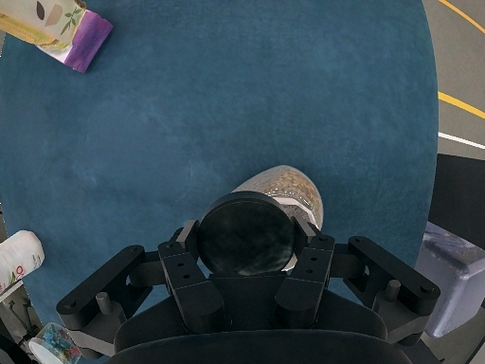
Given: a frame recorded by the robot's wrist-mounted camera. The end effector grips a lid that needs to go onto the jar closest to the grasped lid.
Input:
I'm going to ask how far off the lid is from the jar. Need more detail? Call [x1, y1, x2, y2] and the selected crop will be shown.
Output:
[140, 80, 380, 320]
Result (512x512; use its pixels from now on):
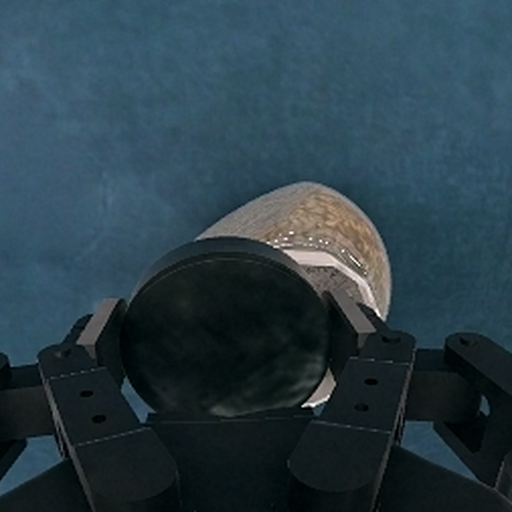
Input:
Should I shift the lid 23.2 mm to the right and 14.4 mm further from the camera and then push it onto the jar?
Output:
Not yet. Swing the lid's rear end 3° to the right and 5° nearer to the camera, pivoting on its leading end. Then make that move, and slide it straight on.
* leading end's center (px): (225, 330)
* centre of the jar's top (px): (303, 339)
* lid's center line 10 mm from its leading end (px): (226, 346)
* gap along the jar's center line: 5.8 mm
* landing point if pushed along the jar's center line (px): (224, 323)
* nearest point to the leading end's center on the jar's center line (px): (306, 346)
